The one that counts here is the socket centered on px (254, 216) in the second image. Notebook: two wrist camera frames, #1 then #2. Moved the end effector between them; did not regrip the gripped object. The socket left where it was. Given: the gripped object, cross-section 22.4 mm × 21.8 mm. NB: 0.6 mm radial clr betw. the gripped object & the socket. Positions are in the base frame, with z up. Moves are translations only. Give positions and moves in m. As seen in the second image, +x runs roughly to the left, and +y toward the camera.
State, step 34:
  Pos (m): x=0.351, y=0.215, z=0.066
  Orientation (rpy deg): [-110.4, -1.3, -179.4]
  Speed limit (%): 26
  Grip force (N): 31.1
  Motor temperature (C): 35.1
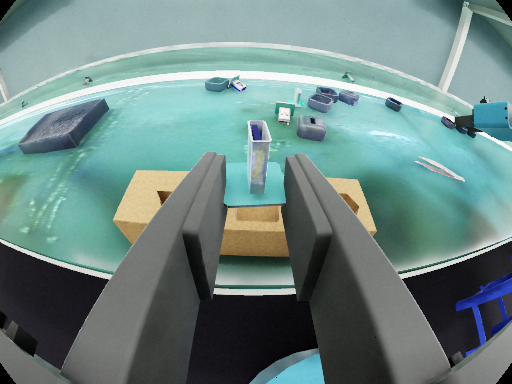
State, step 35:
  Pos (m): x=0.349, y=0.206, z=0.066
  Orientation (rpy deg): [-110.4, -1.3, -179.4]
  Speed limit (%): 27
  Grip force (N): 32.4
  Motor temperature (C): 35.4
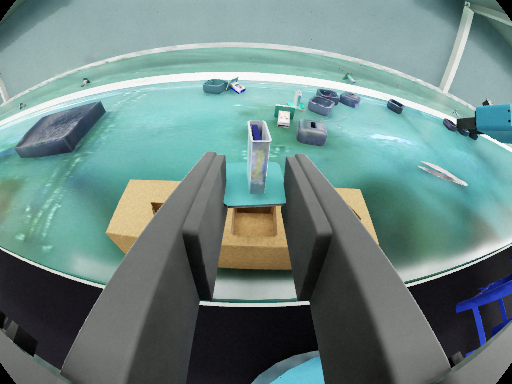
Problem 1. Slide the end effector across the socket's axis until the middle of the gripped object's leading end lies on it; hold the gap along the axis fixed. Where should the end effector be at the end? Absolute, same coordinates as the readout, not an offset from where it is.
x=0.347, y=0.196, z=0.066
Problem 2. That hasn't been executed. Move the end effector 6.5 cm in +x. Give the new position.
x=0.414, y=0.206, z=0.066
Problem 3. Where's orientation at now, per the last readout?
[-110.4, -1.3, -179.4]
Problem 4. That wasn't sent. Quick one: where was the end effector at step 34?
x=0.351, y=0.215, z=0.066
